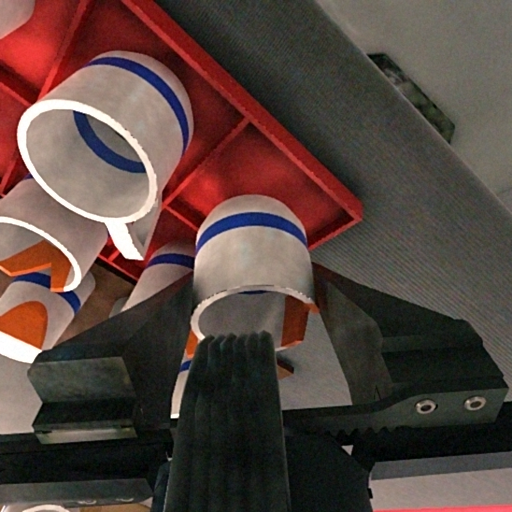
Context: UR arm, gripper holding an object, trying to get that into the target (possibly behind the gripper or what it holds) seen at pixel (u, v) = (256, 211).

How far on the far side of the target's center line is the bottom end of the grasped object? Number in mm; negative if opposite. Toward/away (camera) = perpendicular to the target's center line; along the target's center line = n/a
0.6
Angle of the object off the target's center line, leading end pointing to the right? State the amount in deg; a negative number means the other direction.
-14
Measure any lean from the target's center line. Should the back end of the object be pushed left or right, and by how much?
Left, 14°
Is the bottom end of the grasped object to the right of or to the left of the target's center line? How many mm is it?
left, 0.6 mm
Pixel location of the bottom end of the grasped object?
(250,229)
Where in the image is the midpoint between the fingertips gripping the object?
(252,272)
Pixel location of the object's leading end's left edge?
(204,223)
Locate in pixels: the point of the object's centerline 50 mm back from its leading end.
(255,308)
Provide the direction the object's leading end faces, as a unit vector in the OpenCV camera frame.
[-0.05, -0.75, 0.66]
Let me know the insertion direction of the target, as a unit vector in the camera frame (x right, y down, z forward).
[0.19, -0.71, 0.68]
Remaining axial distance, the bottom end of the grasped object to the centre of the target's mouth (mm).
14.4 mm
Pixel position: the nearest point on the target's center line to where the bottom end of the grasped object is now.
(251,229)
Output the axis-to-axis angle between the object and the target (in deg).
14°
